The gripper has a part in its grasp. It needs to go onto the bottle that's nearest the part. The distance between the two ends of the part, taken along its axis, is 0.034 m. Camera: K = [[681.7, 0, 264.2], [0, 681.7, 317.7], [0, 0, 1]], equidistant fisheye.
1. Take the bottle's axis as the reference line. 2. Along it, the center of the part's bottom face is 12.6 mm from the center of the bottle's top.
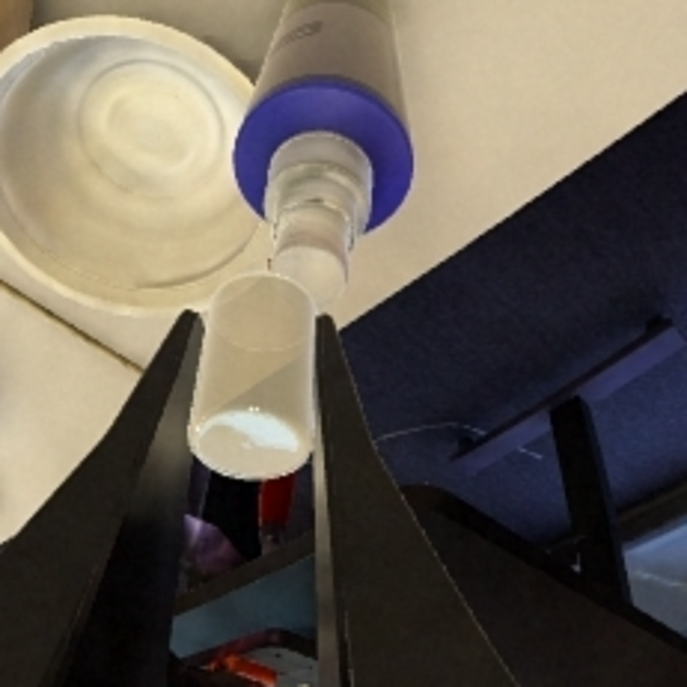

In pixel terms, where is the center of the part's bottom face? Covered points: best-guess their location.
x=262, y=313
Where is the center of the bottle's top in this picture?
x=307, y=280
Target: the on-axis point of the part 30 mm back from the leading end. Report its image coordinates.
x=251, y=429
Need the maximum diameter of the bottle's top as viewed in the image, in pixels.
79 px
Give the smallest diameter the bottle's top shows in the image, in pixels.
62 px
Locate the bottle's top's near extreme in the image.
x=313, y=248
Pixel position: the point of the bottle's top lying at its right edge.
x=346, y=286
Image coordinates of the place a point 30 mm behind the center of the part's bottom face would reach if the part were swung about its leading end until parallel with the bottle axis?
x=241, y=427
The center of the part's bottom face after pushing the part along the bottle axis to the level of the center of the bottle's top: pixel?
x=270, y=276
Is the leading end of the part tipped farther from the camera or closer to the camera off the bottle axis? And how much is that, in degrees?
closer, 0.8°
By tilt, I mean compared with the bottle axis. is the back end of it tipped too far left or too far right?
right
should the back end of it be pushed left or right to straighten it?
left
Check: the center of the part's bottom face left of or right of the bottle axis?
left
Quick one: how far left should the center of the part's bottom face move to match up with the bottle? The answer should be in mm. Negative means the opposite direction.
-8.2
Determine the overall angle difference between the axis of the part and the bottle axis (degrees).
3.6°
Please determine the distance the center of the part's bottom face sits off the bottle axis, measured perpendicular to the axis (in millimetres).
8.2 mm
